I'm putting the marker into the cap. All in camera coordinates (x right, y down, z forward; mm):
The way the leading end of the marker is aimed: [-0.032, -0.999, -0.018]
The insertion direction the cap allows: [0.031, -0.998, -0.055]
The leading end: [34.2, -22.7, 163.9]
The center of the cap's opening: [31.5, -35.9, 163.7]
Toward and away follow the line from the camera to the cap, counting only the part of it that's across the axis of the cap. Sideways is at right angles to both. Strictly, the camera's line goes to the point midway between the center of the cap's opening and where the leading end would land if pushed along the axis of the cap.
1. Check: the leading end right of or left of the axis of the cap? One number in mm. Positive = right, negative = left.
3

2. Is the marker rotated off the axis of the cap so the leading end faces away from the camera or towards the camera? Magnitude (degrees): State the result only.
away, 1°

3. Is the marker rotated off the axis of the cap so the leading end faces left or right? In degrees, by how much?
left, 4°
